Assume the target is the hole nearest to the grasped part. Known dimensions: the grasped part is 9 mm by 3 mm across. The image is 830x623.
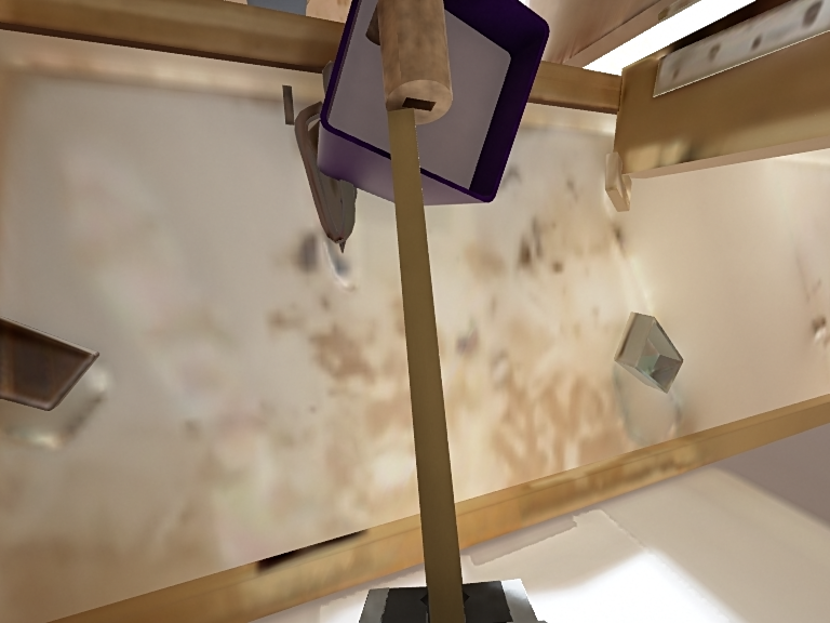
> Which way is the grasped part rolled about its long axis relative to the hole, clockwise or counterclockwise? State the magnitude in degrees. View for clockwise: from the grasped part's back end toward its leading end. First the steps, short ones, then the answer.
Across its leading end, its midline runs from (387, 115) to (414, 111)
Matched to the hole, that would run from (388, 110) to (413, 115)
So it's rolled about 24° counterclockwise
Final answer: Counterclockwise, 24°
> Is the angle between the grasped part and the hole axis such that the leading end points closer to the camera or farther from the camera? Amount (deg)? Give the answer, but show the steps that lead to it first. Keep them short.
If it were straight, the grasped part would be seen about 56° from end-on
It's seen about 47° from end-on
Its back end leans 56 - 47 = 9° closer to the camera, so its leading end points farther from the camera
Final answer: Farther, 9°
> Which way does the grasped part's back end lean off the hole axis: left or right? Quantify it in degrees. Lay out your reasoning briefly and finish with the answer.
Leading end at (400, 113)
50 mm back along its center line: (413, 249)
If it were straight, that would be at (413, 257)
The difference has a component of 1.6 px right
At about 3.13 px/mm, that's 1.6 / 3.13 = 0.5 mm
Its back end leans asin(0.5 / 50) = 1° that way, so its leading end points left
Final answer: Right, 1°
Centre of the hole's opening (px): (419, 104)
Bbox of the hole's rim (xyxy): [401, 97, 436, 111]
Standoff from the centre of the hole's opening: 2.4 mm
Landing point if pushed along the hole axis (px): (400, 106)
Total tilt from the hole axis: 9°
